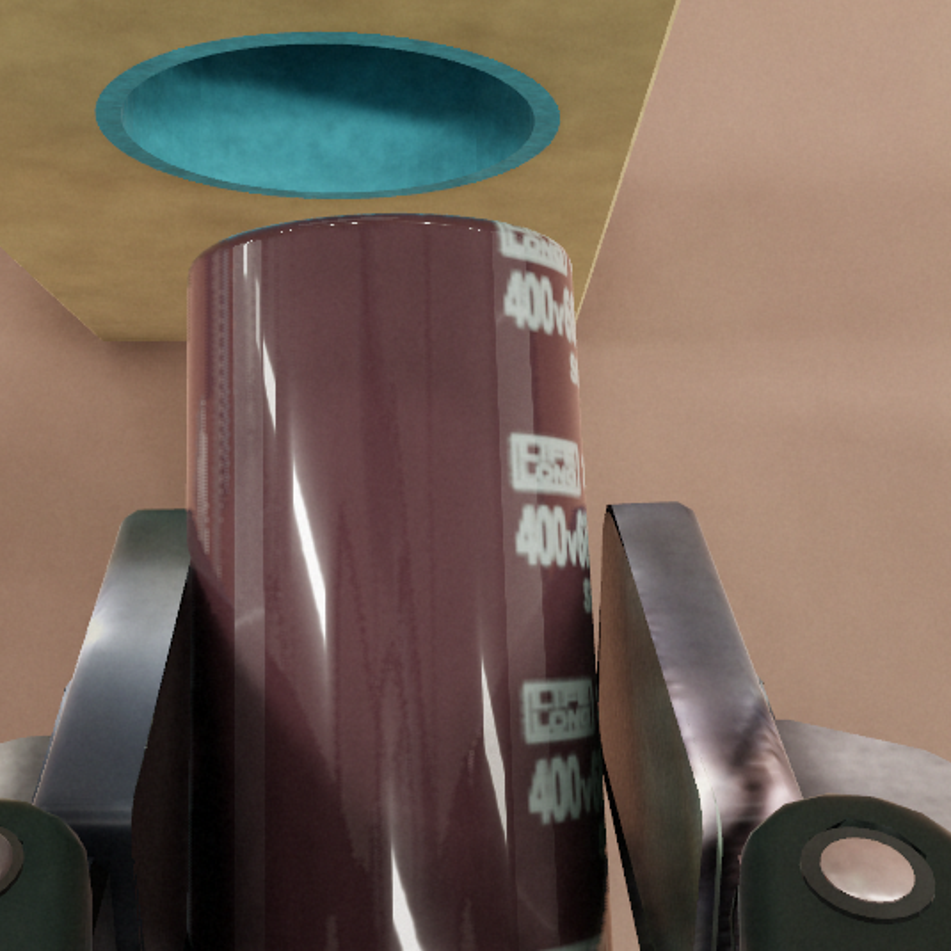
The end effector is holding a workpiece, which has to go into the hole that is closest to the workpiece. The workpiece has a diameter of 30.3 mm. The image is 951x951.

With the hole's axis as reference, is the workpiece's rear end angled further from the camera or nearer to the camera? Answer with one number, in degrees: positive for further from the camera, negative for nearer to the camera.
1
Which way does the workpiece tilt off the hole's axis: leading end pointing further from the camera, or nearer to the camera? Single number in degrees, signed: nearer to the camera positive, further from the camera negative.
1
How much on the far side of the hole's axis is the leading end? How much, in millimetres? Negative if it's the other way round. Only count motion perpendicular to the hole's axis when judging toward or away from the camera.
1.6
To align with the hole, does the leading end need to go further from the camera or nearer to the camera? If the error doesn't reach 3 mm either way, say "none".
none
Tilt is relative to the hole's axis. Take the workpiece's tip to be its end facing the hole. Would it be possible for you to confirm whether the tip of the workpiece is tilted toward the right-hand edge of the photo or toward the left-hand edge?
It is tilted toward the left-hand edge.
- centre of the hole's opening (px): (328, 128)
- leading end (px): (378, 261)
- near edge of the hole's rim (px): (324, 43)
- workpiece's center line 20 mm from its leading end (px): (385, 515)
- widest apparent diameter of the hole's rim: 414 px
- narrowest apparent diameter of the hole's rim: 148 px
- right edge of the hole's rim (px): (533, 130)
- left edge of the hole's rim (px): (122, 125)
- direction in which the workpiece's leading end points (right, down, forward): [-0.02, -0.97, 0.24]
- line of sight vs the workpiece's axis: 76°
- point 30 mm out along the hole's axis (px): (322, 503)
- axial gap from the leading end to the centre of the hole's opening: 10.7 mm
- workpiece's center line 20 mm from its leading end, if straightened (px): (377, 515)
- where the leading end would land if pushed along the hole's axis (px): (379, 135)
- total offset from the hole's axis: 4.5 mm
